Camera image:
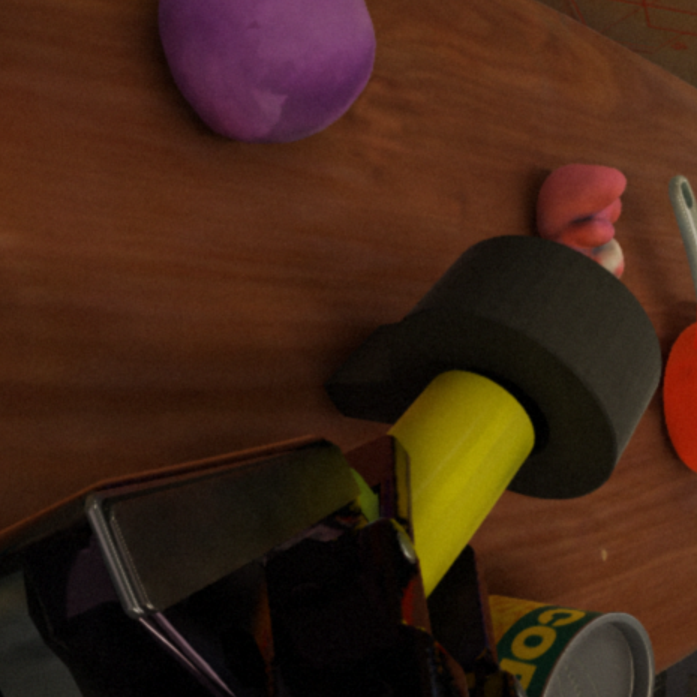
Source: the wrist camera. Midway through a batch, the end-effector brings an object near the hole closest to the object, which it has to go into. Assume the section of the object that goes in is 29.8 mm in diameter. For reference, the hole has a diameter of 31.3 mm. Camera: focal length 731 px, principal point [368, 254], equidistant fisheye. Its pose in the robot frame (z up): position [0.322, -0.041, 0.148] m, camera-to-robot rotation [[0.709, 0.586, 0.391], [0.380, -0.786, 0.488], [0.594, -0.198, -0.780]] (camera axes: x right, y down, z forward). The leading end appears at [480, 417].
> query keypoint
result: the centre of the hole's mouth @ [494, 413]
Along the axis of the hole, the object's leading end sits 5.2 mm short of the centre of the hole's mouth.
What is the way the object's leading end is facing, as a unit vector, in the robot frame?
[0.35, 0.94, -0.04]

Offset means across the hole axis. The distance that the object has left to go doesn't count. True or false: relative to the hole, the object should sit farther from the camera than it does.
True

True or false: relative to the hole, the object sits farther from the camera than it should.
False

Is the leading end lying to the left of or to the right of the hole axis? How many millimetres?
2.2 mm left

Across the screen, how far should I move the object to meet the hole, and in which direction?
2.2 mm to the right

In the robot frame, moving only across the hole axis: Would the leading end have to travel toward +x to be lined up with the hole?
yes

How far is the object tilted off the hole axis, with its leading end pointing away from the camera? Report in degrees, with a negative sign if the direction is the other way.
+3

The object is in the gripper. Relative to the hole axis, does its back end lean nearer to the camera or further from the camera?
nearer

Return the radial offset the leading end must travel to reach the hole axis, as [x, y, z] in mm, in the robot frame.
[3.4, -1.1, -1.4]

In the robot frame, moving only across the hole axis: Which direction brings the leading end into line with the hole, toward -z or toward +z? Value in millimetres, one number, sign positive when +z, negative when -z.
-1.4
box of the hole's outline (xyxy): [441, 366, 549, 456]
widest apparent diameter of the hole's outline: 123 px
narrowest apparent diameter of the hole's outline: 68 px
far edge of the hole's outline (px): [475, 438]
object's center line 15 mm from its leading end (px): [448, 459]
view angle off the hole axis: 57°
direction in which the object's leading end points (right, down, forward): [0.58, -0.52, 0.63]
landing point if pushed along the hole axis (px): [491, 402]
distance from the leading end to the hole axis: 3.8 mm
